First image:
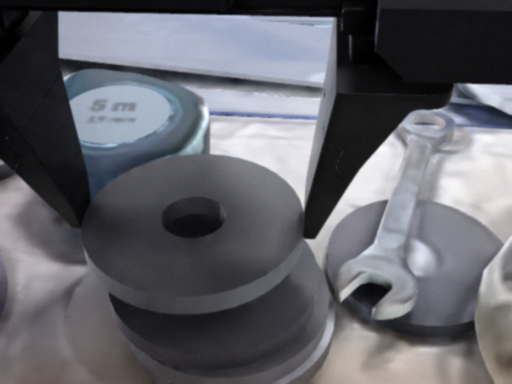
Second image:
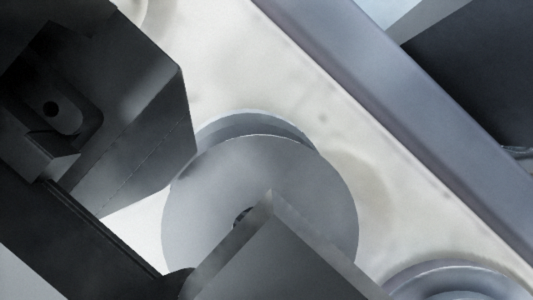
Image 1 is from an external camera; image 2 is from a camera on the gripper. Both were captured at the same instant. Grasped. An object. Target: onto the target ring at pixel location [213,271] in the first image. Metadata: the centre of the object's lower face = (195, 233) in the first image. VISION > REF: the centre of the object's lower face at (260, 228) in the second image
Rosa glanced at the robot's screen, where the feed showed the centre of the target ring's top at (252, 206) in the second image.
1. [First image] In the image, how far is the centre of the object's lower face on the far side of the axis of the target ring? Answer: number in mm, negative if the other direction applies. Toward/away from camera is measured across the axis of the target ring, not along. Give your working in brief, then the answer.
The first image: leading end at (195, 233), target ring at (213, 271)
The second image: leading end at (260, 228), target ring at (252, 206)
Let g be the gap along the axis, d the offset away from the first image's camera, and s the offset to the right in the first image
s ≈ -5.5 mm
In the first image it looks 13.1 mm out along the axis: 0.71 g + 0.71 d + 0.01 s = 13.1
In the second image it looks 7.8 mm out along the axis: 0.22 g + 0.89 d - 0.41 s = 7.8
Solving: g = 16.3 mm, d = 2.2 mm
=> 2.2
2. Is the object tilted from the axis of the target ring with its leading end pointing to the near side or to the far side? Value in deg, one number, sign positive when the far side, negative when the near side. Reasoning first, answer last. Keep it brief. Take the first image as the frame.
If it were straight, the object would be seen about 48° from end-on
It's seen about 49° from end-on
Its rear end leans 49 - 48 = 1° to the far side, so its leading end points to the near side
=> -1
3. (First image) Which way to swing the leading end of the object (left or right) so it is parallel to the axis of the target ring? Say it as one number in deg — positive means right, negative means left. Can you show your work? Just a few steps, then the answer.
Leading end at (195, 233)
10 mm back along its center line: (193, 211)
If it were straight, that would be at (193, 211)
The difference has a component of 0.4 px left
At about 3.02 px/mm, that's 0.4 / 3.02 = 0.1 mm
Its rear end leans asin(0.1 / 10) = 1° that way, so its leading end points right
=> -1
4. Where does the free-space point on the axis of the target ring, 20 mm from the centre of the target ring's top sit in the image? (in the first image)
(211, 229)
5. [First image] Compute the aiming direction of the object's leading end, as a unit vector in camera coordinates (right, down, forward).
[0.02, 0.79, 0.61]
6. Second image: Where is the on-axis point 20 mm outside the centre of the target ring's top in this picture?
(251, 218)
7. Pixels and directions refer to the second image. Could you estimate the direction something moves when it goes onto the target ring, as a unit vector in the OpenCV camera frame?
[-0.01, -0.06, 1.00]
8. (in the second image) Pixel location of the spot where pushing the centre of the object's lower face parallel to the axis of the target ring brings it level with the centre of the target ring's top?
(260, 217)
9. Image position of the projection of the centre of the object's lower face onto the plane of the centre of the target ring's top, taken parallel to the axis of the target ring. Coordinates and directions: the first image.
(197, 268)
